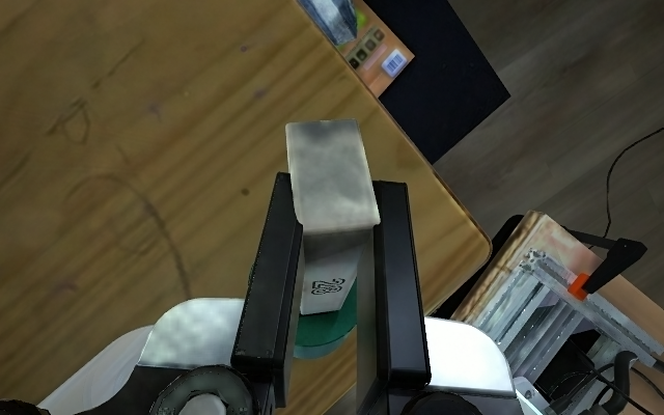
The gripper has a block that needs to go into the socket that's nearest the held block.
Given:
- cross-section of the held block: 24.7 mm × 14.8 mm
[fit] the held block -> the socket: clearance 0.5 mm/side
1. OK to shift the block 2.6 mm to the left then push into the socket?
Yes. It's already straight, so go ahead.

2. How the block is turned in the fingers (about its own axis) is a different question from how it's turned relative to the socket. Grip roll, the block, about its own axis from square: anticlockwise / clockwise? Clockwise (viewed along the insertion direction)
anticlockwise
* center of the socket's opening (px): [309, 281]
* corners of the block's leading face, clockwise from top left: [294, 251], [331, 247], [341, 310], [300, 315]
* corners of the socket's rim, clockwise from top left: [287, 251], [326, 248], [334, 313], [291, 318]
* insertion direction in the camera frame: [-0.06, 0.47, 0.88]
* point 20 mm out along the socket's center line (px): [310, 264]
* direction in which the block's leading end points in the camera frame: [-0.07, 0.46, 0.89]
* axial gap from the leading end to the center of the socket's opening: 1.4 mm
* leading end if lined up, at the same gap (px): [309, 280]
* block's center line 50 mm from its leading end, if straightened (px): [322, 222]
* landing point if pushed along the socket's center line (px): [316, 280]
